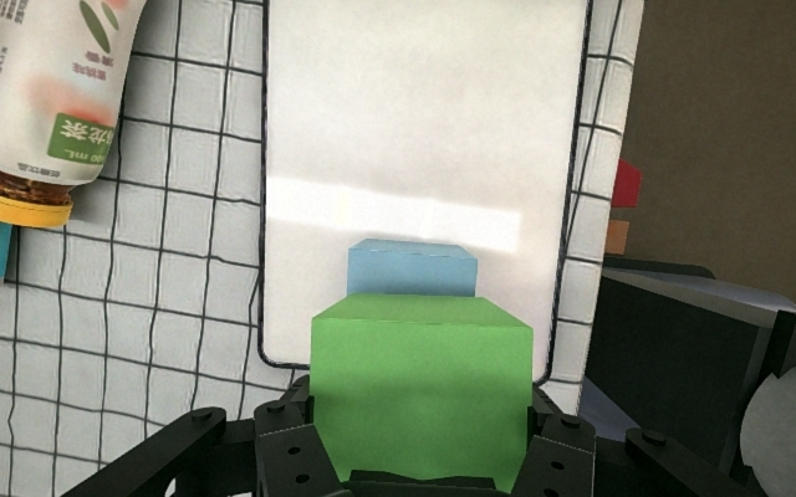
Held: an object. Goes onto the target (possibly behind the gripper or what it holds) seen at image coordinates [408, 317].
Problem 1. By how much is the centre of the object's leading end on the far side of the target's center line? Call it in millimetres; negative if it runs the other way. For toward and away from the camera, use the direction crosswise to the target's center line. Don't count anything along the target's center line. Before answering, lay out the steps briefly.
Leading end at (416, 360), target at (408, 317)
Gap along the axis ≈ 5.3 mm
Pushed straight on, it lands at (415, 355)
Its miss has a component of 38.7 px to the far side
Scale that way ≈ 1.76 px/mm
Offset = 38.7 / 1.76 = 22.0 mm
So: 22.0
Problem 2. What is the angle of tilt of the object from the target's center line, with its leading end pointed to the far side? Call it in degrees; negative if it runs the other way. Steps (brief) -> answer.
Leading end at (416, 360)
50 mm back along its center line: (417, 402)
If it were straight, that would be at (418, 418)
The difference has a component of 15.2 px to the near side
At about 2.46 px/mm, that's 15.2 / 2.46 = 6.2 mm
Its rear end leans asin(6.2 / 50) = 7° that way, so its leading end points to the far side
So: 7
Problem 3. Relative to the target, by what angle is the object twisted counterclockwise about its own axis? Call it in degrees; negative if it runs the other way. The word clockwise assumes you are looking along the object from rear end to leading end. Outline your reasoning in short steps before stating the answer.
Across its leading end, its midline runs from (349, 357) to (483, 363)
Matched to the target, that would run from (350, 353) to (483, 366)
So it's rolled about 3° counterclockwise
So: 3
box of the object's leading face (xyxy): [347, 292, 485, 429]
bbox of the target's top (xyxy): [340, 247, 480, 385]
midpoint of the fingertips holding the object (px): (417, 390)
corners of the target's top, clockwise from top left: (347, 247), (480, 257), (467, 385), (340, 373)
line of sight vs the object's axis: 18°
